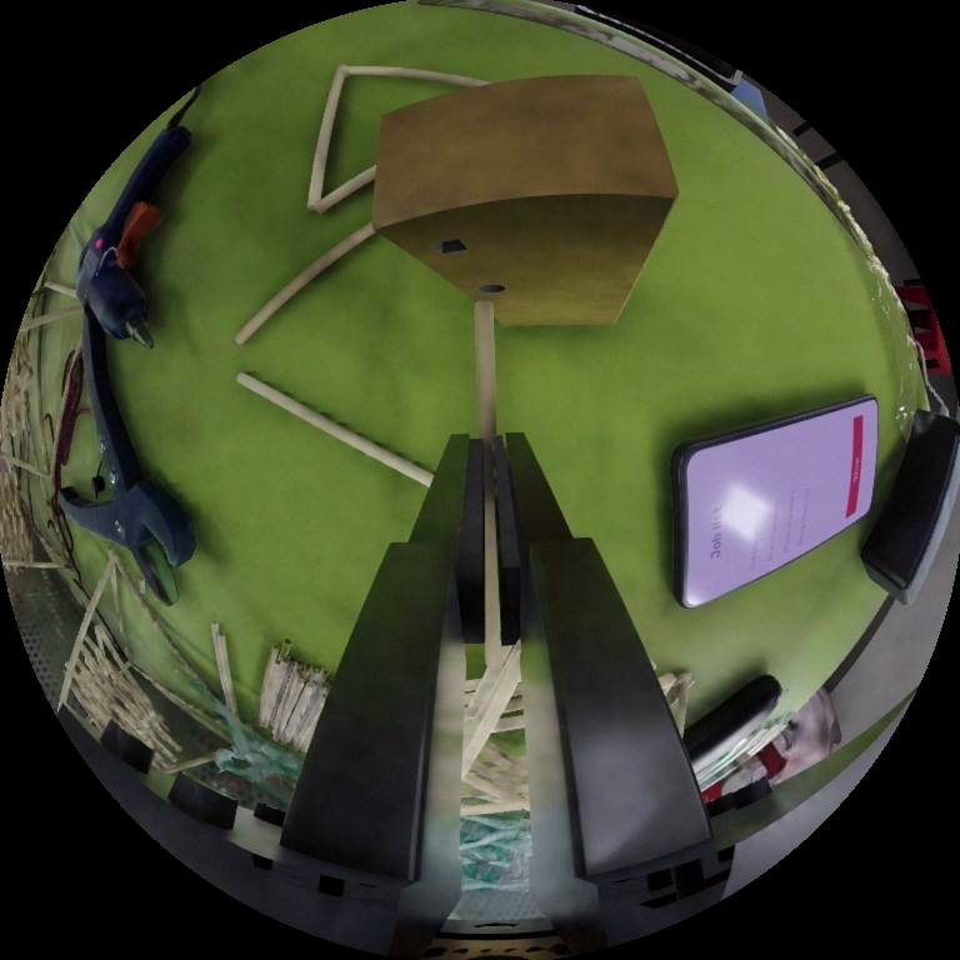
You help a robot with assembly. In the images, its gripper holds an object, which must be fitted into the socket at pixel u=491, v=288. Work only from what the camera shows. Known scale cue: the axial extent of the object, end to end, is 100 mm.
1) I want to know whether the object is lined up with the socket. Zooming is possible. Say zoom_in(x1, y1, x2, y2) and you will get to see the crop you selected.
zoom_in(380, 230, 580, 430)
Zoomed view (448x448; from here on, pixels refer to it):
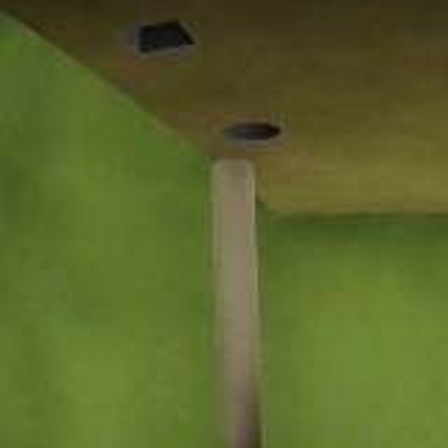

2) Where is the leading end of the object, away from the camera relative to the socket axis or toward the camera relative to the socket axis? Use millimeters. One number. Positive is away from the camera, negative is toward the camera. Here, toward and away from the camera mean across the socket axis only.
9.5

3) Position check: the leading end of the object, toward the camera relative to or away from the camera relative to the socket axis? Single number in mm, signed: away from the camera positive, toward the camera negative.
9.5
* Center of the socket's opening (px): (249, 132)
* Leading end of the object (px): (231, 162)
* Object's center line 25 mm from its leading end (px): (239, 402)

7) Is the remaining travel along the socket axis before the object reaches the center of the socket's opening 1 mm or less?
Yes
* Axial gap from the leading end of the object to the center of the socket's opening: 0.2 mm
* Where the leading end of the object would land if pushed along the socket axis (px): (231, 160)
